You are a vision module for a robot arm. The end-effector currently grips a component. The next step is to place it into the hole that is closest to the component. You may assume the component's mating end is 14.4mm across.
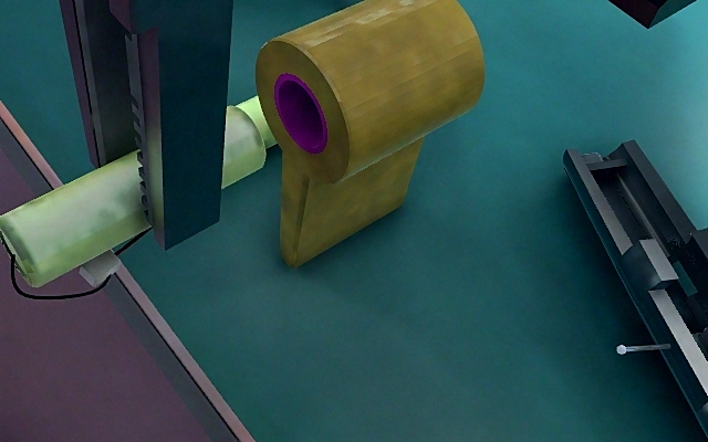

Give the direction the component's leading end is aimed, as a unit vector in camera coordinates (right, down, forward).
[0.76, -0.46, 0.45]

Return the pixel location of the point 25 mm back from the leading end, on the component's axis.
[143, 188]

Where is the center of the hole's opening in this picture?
[300, 114]

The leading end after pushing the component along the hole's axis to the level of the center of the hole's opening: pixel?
[288, 116]

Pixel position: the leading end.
[248, 135]

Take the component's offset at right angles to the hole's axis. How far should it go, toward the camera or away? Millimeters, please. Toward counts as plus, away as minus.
+4.9 mm

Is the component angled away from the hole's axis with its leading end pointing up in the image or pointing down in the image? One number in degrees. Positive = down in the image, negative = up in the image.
-1.3

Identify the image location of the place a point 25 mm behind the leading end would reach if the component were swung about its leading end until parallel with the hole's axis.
[142, 186]
